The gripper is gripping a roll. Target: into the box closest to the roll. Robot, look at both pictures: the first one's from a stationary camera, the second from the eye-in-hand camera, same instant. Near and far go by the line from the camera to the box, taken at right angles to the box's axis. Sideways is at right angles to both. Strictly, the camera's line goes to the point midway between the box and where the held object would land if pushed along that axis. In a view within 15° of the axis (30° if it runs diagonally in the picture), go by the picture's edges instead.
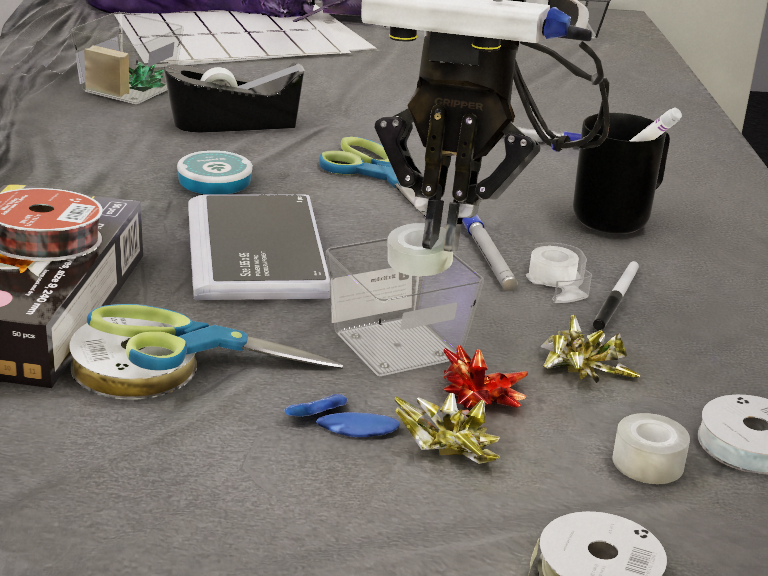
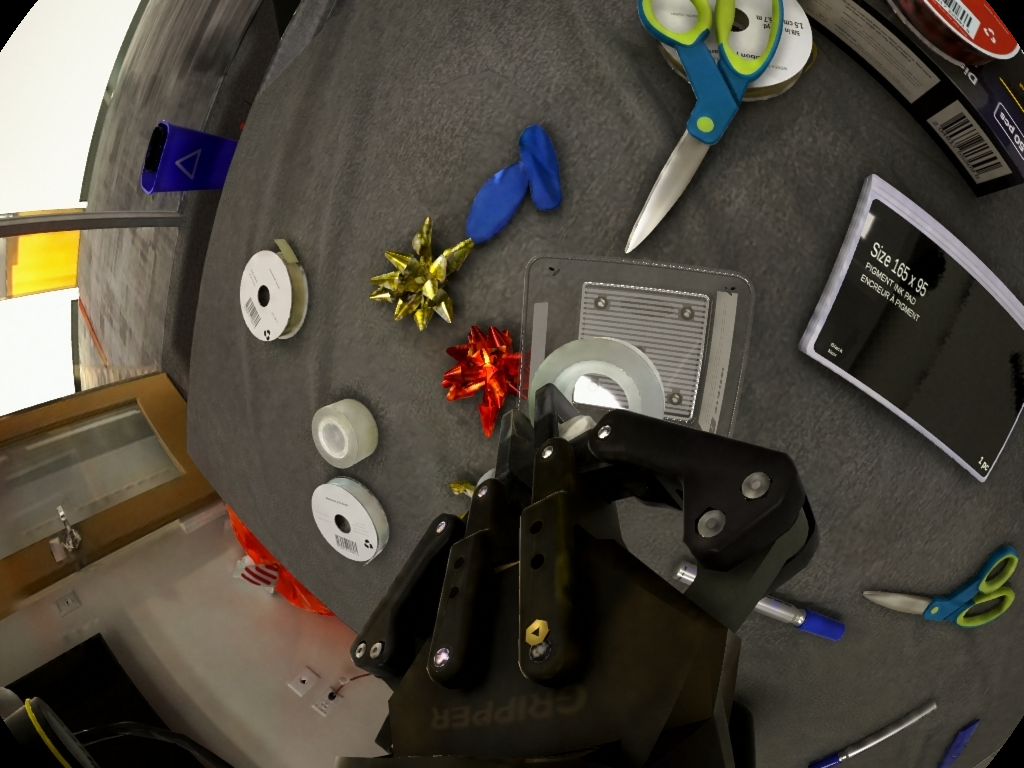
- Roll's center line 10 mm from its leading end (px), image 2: [598, 404]
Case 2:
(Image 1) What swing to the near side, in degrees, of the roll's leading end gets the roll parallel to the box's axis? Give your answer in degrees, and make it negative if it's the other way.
4
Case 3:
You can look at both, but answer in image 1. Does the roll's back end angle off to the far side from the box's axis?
No
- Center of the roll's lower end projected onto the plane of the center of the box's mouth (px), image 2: [604, 396]
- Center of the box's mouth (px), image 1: [404, 264]
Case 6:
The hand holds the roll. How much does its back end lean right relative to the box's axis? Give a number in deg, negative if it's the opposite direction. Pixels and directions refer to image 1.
-4
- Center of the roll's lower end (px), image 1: [420, 259]
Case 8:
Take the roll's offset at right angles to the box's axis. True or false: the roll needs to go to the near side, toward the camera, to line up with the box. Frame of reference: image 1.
False
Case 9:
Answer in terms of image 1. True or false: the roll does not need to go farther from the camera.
False
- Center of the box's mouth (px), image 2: [627, 377]
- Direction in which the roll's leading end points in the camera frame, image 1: [0.01, 0.85, 0.52]
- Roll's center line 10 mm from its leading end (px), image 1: [420, 248]
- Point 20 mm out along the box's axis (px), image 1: [405, 242]
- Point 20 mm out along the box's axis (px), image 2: [622, 388]
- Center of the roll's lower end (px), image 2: [602, 400]
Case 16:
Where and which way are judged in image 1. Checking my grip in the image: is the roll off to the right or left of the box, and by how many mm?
Right, 12.9 mm
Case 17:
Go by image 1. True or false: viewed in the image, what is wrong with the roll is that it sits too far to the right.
True
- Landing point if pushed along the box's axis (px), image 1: [419, 267]
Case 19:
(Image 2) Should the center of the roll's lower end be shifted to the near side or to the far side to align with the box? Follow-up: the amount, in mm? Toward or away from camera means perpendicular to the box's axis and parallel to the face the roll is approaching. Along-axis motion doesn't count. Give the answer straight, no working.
12.1 mm to the near side
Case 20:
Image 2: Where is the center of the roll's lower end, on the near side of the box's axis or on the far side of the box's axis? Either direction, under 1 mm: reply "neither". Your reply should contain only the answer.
Far side
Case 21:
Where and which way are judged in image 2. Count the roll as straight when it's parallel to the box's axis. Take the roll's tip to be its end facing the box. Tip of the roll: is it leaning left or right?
Right.
